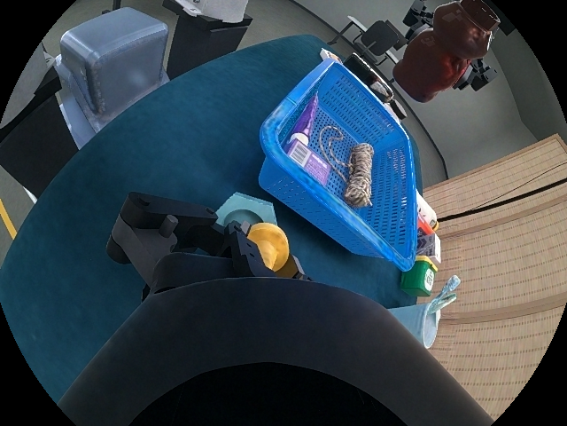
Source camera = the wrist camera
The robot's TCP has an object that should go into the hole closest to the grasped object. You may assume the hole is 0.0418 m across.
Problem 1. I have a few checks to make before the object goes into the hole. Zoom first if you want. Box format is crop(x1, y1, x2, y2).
crop(180, 170, 320, 310)
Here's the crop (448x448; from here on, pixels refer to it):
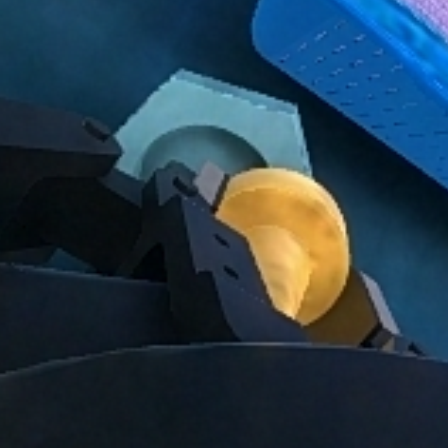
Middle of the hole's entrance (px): (202, 199)
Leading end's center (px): (271, 237)
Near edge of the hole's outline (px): (224, 129)
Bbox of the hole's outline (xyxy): [129, 125, 277, 268]
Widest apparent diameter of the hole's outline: 151 px
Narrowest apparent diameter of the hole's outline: 140 px
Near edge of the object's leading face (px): (295, 170)
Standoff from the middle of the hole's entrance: 9.7 mm
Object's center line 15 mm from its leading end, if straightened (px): (268, 261)
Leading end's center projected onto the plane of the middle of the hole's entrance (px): (274, 224)
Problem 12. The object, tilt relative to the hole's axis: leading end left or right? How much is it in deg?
0°
